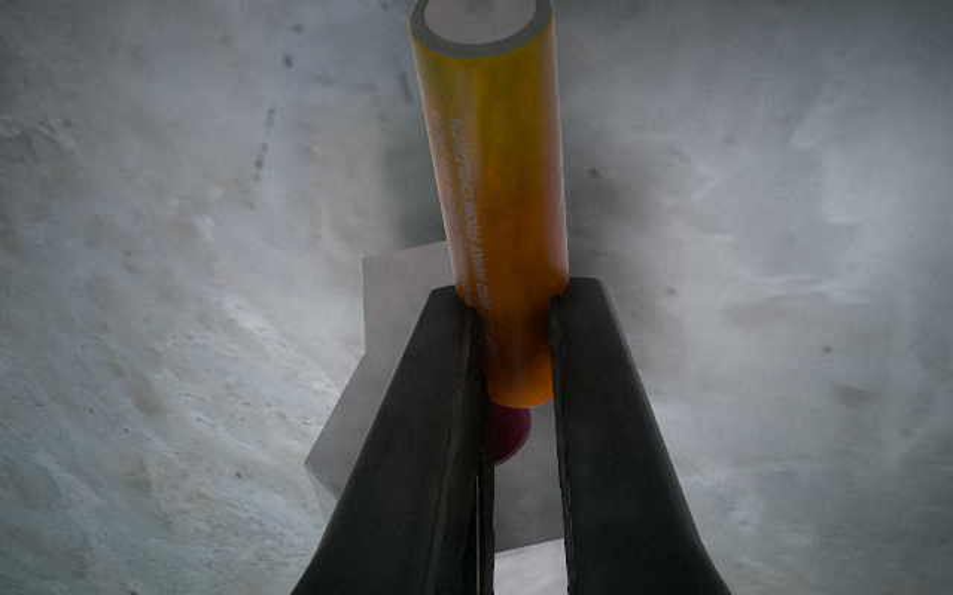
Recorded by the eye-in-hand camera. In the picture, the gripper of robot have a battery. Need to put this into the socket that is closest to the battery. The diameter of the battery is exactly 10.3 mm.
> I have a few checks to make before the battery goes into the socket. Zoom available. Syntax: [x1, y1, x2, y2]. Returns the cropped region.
[250, 25, 820, 595]
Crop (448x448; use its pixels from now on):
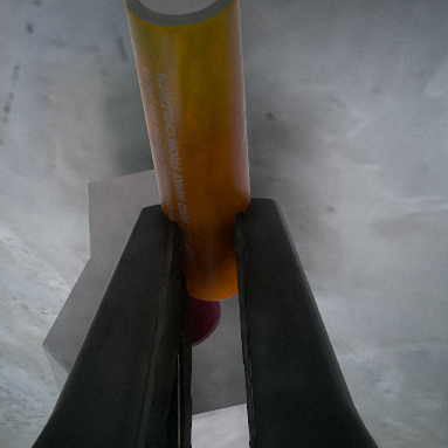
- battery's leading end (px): [214, 274]
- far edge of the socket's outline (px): [172, 282]
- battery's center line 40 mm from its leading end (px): [184, 24]
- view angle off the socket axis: 38°
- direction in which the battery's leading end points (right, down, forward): [0.10, 0.63, 0.77]
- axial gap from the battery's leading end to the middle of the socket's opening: 12.0 mm
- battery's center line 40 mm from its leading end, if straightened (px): [180, 4]
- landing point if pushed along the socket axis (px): [221, 330]

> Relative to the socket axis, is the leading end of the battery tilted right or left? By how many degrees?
0°

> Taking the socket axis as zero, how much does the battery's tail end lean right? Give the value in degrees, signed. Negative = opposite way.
0

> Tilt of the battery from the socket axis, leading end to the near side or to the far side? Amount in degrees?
far side, 5°

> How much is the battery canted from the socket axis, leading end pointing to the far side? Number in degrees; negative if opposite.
5

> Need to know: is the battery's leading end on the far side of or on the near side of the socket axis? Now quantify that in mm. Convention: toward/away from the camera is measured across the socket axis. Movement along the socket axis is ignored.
near side, 4.1 mm

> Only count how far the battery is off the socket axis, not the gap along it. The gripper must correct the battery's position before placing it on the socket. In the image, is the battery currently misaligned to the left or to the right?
To the right
